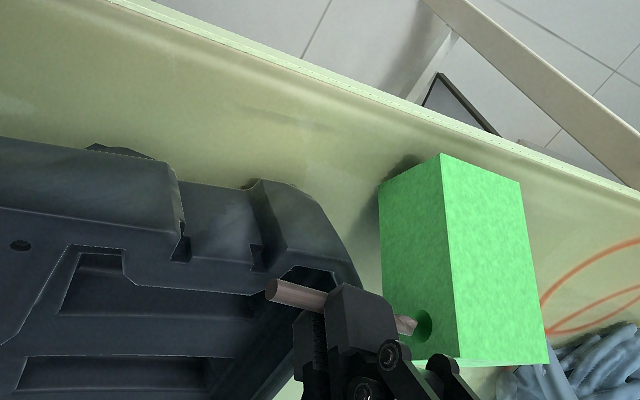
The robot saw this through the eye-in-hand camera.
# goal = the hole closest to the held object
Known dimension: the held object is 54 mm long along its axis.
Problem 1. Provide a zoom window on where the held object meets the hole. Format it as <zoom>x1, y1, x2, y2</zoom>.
<zoom>370, 260, 470, 360</zoom>
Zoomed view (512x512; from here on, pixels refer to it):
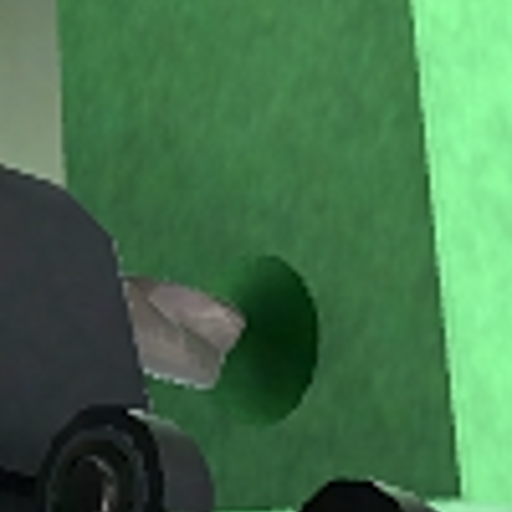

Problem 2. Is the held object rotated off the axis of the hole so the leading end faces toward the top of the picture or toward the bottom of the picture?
down

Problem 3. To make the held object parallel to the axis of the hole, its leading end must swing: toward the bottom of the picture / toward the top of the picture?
up

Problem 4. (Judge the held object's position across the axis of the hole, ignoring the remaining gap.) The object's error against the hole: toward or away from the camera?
Toward

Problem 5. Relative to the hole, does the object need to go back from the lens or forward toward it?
Back from the lens, 3 mm.

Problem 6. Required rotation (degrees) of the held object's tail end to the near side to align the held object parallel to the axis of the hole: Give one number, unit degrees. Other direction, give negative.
-4

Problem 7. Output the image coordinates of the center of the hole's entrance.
[256, 339]

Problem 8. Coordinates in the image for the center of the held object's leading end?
[229, 345]

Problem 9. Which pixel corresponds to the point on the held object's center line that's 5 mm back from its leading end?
[173, 330]

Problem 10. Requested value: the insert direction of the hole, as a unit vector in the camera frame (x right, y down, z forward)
[0.83, 0.22, 0.51]

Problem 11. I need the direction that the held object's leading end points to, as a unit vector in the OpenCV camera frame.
[0.77, 0.33, 0.55]

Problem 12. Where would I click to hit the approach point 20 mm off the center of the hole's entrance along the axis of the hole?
[10, 312]

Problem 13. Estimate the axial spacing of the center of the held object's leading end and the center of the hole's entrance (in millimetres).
5

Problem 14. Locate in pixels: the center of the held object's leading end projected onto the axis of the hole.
[197, 333]

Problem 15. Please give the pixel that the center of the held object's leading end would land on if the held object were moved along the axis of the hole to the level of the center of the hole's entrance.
[289, 351]

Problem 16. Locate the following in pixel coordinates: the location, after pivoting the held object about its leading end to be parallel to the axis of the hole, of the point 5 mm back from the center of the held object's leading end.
[168, 338]
